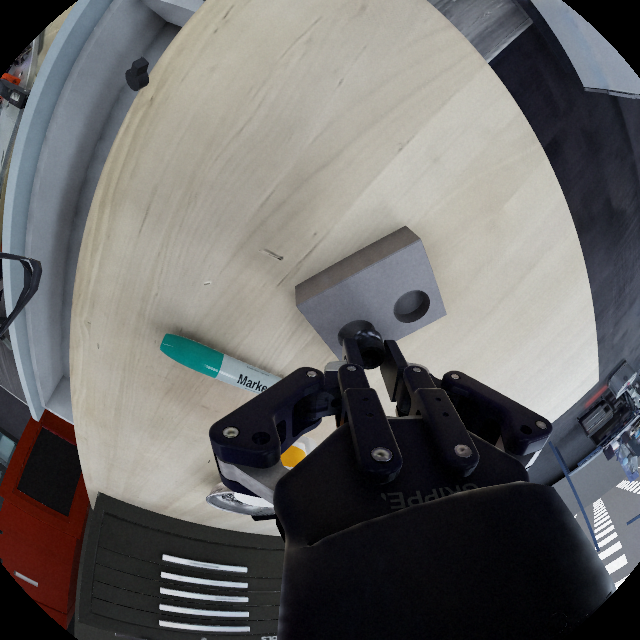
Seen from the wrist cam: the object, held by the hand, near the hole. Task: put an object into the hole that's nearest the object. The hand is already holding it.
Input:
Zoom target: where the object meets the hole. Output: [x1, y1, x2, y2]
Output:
[310, 290, 410, 390]
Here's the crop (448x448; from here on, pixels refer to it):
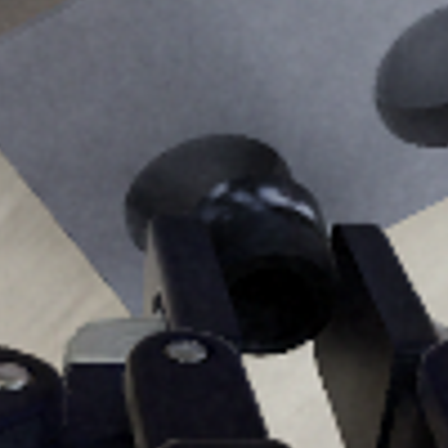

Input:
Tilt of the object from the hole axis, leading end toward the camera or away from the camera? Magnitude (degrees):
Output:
away, 6.9 deg

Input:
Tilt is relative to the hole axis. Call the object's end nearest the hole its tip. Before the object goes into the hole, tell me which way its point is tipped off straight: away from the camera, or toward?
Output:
Away

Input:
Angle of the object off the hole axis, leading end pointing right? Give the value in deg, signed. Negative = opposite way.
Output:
5.2

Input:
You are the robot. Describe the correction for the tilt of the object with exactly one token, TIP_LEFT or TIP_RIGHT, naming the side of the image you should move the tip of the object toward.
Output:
TIP_LEFT

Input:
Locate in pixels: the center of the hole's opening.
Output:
[209, 204]

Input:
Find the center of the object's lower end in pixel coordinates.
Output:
[255, 232]

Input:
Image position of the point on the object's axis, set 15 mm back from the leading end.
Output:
[266, 298]

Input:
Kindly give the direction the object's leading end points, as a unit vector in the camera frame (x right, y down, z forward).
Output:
[0.03, -0.53, 0.85]

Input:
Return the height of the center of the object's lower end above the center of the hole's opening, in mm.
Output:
7.9 mm

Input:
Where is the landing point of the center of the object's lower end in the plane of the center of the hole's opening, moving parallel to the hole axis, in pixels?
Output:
[243, 197]

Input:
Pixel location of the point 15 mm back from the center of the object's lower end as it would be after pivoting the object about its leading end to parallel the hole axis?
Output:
[279, 304]

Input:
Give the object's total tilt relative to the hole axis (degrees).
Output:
8.6 deg
